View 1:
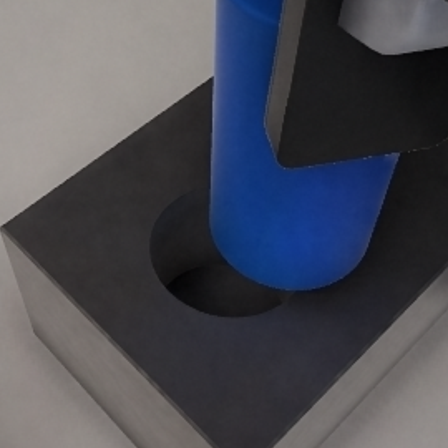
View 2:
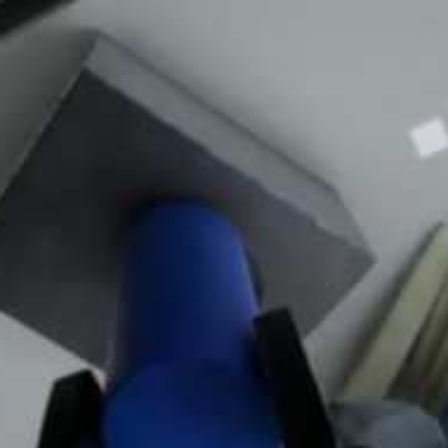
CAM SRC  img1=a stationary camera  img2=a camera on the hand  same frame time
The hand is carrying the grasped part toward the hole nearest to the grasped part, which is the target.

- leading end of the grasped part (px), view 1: (288, 223)
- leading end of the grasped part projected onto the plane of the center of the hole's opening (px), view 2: (181, 251)
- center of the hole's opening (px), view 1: (227, 246)
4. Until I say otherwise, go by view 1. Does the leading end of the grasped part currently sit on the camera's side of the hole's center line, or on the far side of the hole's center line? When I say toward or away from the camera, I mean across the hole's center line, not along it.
far side
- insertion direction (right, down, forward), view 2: [0.07, -0.37, 0.93]
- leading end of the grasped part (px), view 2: (181, 258)
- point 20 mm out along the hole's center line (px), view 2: (205, 334)
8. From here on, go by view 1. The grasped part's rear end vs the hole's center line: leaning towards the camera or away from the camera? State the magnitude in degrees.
0 degrees
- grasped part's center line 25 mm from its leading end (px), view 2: (184, 316)
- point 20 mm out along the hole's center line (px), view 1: (234, 183)
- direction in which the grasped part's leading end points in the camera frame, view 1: [0.10, 0.63, 0.77]
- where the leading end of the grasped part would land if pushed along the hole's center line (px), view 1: (285, 233)
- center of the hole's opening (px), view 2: (202, 290)
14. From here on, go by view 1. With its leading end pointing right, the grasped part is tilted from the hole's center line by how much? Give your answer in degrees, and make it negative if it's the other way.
1
